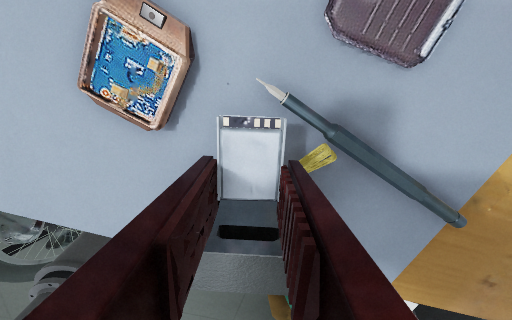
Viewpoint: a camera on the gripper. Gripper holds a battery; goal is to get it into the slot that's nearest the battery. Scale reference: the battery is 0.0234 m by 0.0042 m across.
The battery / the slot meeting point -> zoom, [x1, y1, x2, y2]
[150, 100, 370, 320]
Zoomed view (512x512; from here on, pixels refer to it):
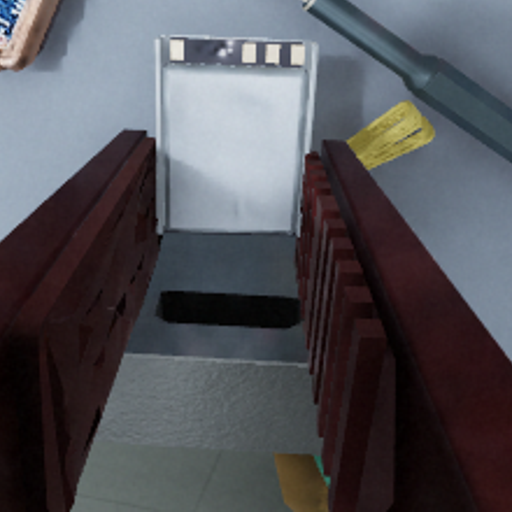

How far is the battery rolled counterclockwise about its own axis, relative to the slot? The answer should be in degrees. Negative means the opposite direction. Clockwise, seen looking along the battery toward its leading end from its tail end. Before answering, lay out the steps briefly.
Across its leading end, its midline runs from [158, 231] to [302, 235]
Matched to the slot, that would run from [158, 229] to [302, 236]
So it's rolled about 3° counterclockwise
Final answer: 3

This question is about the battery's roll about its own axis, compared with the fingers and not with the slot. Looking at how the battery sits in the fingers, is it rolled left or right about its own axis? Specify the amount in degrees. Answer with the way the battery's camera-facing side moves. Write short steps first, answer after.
Across its leading end, its midline runs from [158, 231] to [302, 235]
Square in the fingers, that would run from [158, 230] to [302, 236]
So it's rolled about 2° right
Final answer: right, 2°

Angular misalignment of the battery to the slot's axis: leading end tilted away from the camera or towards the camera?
towards

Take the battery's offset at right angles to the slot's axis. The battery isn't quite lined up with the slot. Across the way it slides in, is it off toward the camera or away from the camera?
toward

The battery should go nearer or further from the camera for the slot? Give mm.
Further, 4.8 mm.

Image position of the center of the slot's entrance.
[228, 309]

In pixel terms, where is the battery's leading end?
[230, 233]

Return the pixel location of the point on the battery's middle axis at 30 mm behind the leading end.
[237, 45]

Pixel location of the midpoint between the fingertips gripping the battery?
[231, 200]

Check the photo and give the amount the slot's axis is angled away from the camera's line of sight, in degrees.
45°

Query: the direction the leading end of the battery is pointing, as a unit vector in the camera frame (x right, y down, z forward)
[-0.04, 0.96, 0.28]

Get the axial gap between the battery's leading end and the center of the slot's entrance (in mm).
21.0 mm

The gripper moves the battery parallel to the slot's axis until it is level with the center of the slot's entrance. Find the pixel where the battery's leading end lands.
[227, 329]

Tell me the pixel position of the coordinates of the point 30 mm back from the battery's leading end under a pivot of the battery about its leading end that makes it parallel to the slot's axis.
[236, 50]

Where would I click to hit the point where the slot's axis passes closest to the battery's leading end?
[231, 216]
